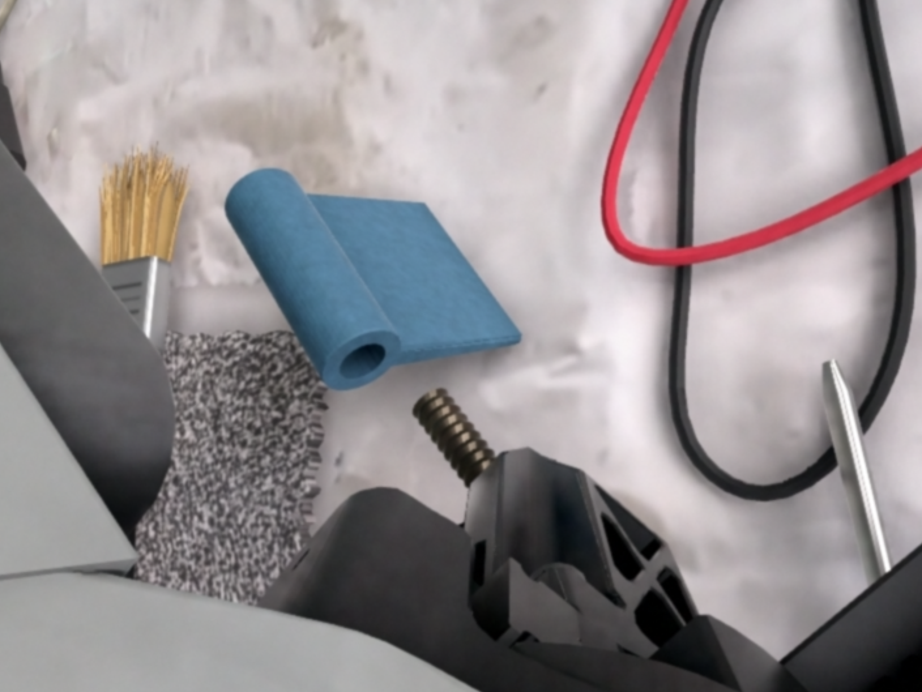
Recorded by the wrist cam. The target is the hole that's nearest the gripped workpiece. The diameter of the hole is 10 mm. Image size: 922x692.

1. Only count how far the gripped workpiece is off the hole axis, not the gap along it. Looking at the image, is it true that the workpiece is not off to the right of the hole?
No
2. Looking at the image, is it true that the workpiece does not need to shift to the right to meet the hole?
Yes
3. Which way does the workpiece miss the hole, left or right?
right
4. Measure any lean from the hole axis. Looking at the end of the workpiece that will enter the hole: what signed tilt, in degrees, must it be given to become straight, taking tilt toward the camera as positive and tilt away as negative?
4.8°
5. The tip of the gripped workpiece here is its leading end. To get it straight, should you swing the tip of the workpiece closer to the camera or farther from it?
closer
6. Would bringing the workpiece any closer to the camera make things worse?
No
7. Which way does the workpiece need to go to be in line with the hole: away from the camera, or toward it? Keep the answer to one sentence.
It needs to go toward the camera.
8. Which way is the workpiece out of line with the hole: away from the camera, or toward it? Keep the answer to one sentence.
It is out of line away from the camera.
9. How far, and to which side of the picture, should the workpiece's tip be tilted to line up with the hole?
3.4° to the right
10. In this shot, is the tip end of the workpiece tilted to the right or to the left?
It's tilted to the left.
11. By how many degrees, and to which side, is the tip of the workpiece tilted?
3.4° to the left
